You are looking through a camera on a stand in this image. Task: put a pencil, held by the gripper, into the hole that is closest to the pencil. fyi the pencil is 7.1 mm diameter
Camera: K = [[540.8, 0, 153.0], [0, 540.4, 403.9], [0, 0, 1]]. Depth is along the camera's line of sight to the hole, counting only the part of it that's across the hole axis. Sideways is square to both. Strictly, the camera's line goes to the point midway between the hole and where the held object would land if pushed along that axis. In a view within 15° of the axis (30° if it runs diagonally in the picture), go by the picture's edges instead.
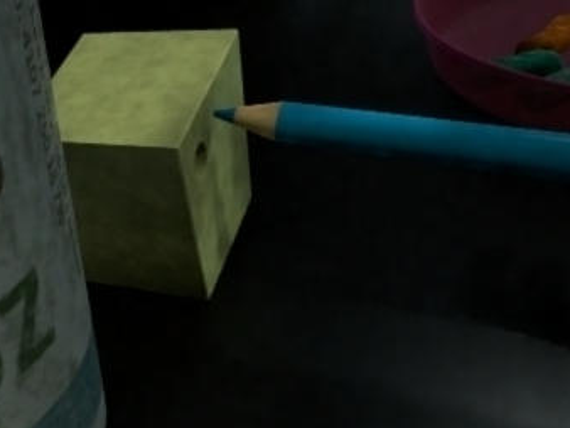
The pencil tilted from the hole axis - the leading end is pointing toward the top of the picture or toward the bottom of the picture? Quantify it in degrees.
up, 5°
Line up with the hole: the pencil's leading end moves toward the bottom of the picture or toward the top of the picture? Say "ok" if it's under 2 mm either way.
down
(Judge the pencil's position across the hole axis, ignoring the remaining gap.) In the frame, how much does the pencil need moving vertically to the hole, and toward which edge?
9 mm, toward the bottom edge
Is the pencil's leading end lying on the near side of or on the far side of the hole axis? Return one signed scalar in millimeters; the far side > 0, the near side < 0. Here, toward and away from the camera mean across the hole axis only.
-1
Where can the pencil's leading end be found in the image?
(213, 113)
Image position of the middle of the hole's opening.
(200, 160)
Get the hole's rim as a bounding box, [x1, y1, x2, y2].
[194, 141, 206, 179]
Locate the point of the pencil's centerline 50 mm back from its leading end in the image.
(473, 146)
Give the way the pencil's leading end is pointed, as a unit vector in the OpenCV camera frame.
[-0.89, -0.31, 0.35]
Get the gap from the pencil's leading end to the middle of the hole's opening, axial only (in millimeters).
3 mm
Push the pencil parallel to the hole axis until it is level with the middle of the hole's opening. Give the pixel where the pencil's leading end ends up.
(201, 112)
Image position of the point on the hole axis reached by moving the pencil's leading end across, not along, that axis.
(211, 161)
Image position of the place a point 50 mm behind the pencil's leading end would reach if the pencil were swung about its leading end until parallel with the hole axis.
(481, 121)
